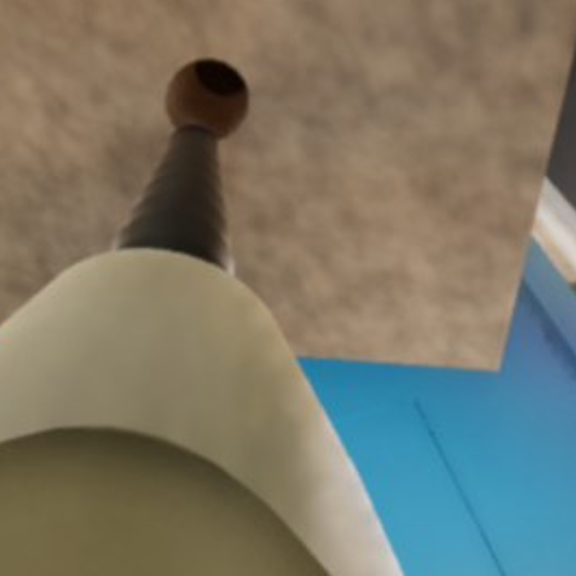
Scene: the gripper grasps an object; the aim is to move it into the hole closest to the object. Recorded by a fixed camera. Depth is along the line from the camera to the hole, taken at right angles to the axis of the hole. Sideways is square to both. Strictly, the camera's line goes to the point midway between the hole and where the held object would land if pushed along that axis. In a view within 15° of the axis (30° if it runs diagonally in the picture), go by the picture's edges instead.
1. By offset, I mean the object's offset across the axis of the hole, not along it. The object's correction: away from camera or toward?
Toward the camera.

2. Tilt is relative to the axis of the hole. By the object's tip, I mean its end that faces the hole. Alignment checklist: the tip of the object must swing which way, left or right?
right
